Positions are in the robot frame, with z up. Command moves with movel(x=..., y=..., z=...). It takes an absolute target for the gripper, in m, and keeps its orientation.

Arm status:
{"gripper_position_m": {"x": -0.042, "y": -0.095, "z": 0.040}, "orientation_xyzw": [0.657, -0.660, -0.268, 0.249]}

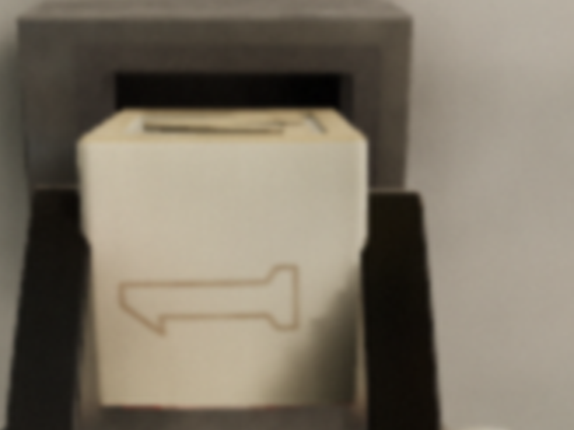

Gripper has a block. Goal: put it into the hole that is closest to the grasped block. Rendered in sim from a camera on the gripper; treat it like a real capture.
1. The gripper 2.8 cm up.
movel(x=-0.042, y=-0.095, z=0.068)
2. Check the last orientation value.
[0.657, -0.660, -0.268, 0.249]
